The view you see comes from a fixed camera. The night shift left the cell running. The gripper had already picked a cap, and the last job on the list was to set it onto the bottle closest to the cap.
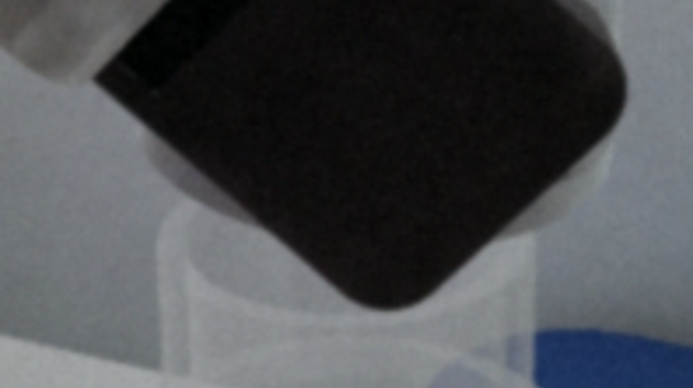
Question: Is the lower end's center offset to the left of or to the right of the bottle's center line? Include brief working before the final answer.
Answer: Lower end at x=373, y=138, bottle at x=345, y=233
Gap along the axis ≈ 4.2 mm
Pushed straight on, it lands at x=373, y=192
Its miss has a component of 29.1 px to the right
Scale that way ≈ 14.6 px/mm
Offset = 29.1 / 14.6 = 2.0 mm
Answer: right

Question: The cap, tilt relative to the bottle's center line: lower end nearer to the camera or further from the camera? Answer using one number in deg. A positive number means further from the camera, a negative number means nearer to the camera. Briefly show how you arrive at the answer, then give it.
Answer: Lower end at x=373, y=138
10 mm back along its center line: x=383, y=4
If it were straight, that would be at x=371, y=3
The difference has a component of 0.9 px nearer to the camera
At about 5.37 px/mm, that's 0.9 / 5.37 = 0.2 mm
Its top leans asin(0.2 / 10) = 1° that way, so its lower end points further from the camera
Answer: 1

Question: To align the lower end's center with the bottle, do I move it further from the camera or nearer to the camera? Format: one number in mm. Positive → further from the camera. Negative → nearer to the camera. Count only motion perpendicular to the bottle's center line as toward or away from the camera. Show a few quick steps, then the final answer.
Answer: Lower end at x=373, y=138, bottle at x=345, y=233
Gap along the axis ≈ 4.2 mm
Pushed straight on, it lands at x=373, y=192
Its miss has a component of 40.3 px further from the camera
Scale that way ≈ 6.51 px/mm
Offset = 40.3 / 6.51 = 6.2 mm
Answer: -6.2

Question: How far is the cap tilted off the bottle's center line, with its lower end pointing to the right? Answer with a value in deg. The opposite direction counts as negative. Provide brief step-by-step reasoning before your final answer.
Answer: Lower end at x=373, y=138
10 mm back along its center line: x=383, y=4
If it were straight, that would be at x=371, y=3
The difference has a component of 12.0 px to the right
At about 14.78 px/mm, that's 12.0 / 14.78 = 0.8 mm
Its top leans asin(0.8 / 10) = 5° that way, so its lower end points to the left
Answer: -5
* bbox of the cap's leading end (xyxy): [137, 44, 609, 251]
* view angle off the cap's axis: 65°
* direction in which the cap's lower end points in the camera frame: [-0.06, 0.93, 0.35]
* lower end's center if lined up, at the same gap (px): x=344, y=177
